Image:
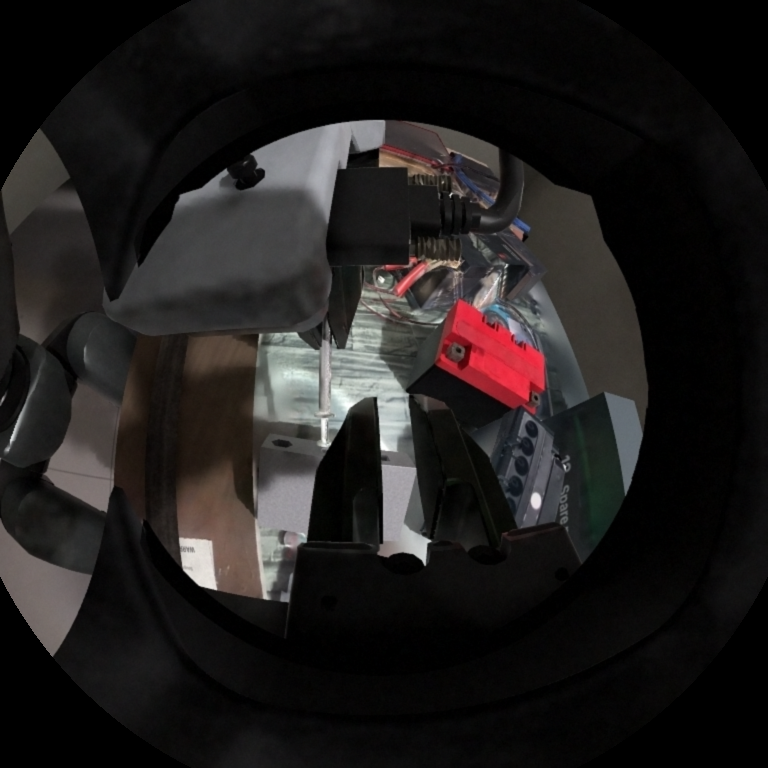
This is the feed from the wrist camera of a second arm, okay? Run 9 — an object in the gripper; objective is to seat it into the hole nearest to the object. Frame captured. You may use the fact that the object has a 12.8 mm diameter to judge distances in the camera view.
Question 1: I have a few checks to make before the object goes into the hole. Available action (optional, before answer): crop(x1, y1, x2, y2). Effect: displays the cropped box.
crop(280, 380, 390, 490)
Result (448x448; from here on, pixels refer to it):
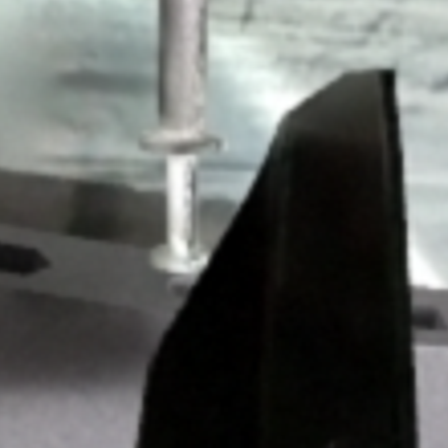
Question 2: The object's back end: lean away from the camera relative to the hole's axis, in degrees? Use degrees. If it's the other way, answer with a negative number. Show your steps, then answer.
If it were straight, the object would be seen about 70° from end-on
It's seen about 74° from end-on
Its back end leans 74 - 70 = 4° farther from the camera, so its leading end points closer to the camera
Final answer: 4
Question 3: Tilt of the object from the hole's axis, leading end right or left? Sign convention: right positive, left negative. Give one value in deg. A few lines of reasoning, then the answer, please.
Leading end at [183, 262]
30 mm back along its center line: [183, 59]
If it were straight, that would be at [213, 64]
The difference has a component of 31.6 px left
At about 7.0 px/mm, that's 31.6 / 7.0 = 4.5 mm
Its back end leans asin(4.5 / 30) = 9° that way, so its leading end points right
Final answer: 9
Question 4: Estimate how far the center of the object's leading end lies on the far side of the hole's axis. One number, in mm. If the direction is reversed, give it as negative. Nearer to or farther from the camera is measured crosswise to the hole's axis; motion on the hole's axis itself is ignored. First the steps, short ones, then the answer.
Leading end at [183, 262], hole at [212, 290]
Gap along the axis ≈ 5.1 mm
Pushed straight in, it lands at [178, 294]
Its miss has a component of 9.2 px closer to the camera
Scale that way ≈ 2.4 px/mm
Offset = 9.2 / 2.4 = 3.8 mm
Final answer: -3.8
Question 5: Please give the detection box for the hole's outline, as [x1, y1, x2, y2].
[166, 272, 257, 308]
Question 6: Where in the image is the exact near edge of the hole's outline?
[210, 307]
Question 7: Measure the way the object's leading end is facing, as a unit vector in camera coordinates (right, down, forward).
[-0.03, 1.00, 0.07]
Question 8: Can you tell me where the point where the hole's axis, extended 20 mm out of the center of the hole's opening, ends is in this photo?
[231, 164]
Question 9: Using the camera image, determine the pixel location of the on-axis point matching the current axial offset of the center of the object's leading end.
[216, 259]
